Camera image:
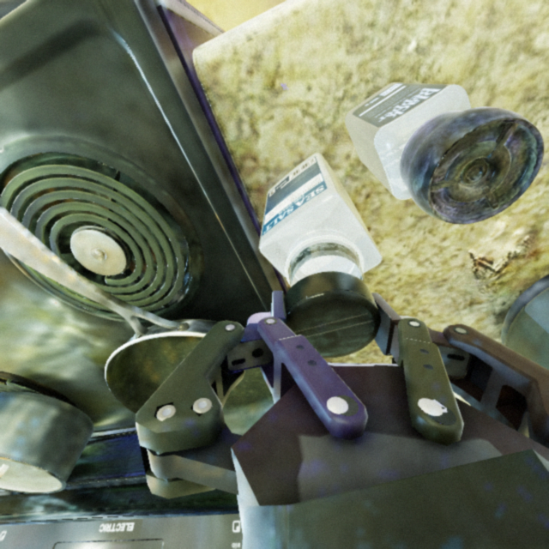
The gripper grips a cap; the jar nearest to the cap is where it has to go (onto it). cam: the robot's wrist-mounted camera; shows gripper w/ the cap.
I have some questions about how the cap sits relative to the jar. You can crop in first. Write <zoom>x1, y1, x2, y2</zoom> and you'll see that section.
<zoom>260, 220, 400, 360</zoom>
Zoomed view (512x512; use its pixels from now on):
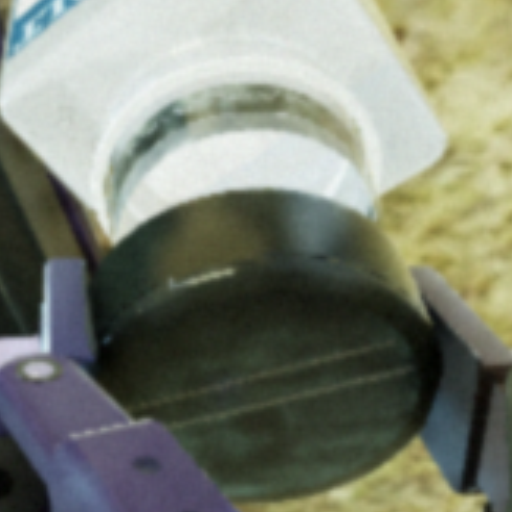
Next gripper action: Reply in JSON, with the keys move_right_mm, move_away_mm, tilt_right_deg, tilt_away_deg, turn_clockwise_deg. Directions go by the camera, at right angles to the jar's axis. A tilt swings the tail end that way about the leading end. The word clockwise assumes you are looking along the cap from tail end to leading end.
{"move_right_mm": 2.7, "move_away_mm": -2.3, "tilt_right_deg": -1, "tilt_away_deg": -1, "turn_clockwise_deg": 0}
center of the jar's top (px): (245, 235)
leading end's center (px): (244, 314)
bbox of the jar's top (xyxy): [111, 123, 383, 330]
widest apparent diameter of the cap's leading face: 330 px
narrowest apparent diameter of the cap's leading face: 231 px
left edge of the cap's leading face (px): (86, 341)
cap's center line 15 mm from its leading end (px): (257, 381)
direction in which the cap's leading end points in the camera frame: [0.02, -0.61, 0.80]
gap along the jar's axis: 17.8 mm
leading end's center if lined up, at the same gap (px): (258, 302)
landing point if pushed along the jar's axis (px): (231, 247)
